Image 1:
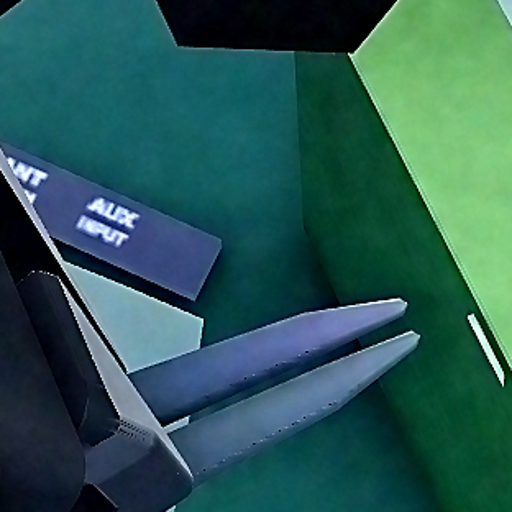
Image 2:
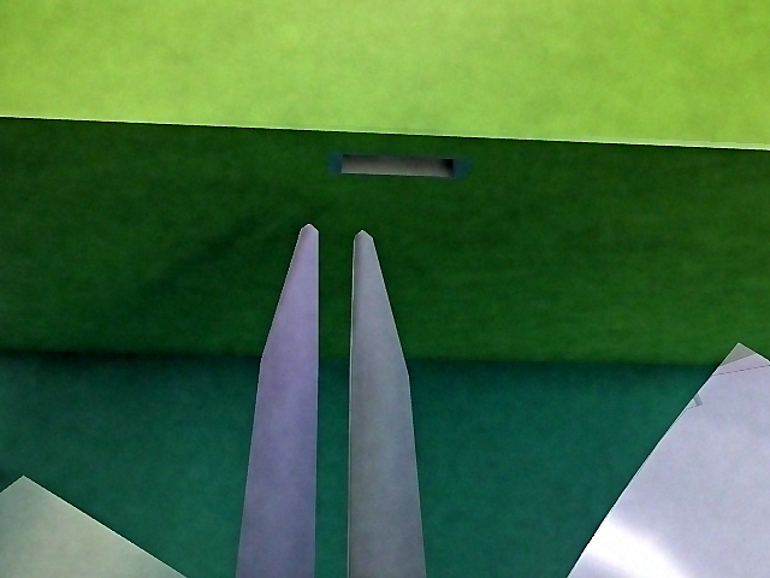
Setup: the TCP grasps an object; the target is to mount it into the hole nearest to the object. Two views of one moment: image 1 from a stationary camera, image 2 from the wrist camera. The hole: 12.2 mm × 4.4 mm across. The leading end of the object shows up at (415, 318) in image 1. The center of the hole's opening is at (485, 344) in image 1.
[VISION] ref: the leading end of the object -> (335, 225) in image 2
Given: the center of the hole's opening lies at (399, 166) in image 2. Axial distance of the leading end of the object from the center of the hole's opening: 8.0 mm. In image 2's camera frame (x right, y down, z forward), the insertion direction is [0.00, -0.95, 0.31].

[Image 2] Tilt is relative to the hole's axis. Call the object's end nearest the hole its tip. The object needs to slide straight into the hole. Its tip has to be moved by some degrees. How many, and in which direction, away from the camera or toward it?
4 degrees, away from the camera.
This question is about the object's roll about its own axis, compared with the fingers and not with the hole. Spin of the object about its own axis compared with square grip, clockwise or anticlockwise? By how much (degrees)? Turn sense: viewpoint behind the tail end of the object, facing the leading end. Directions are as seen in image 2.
1° clockwise
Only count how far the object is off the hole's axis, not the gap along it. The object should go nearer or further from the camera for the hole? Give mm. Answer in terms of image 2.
Further, 2.9 mm.
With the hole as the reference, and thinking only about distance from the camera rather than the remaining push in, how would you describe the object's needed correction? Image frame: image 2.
Further from the camera
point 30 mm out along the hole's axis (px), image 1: (291, 424)
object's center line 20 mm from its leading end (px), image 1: (285, 375)
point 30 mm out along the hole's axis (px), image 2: (401, 451)
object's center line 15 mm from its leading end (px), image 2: (333, 374)
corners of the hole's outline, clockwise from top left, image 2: (343, 154), (460, 159), (453, 177), (341, 172)
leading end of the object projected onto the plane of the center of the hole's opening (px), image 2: (336, 153)
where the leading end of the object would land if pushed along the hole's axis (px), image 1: (465, 298)
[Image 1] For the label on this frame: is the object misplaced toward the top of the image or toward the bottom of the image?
Top
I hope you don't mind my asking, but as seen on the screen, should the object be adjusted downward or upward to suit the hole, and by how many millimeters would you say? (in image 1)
Downward, 7.2 mm
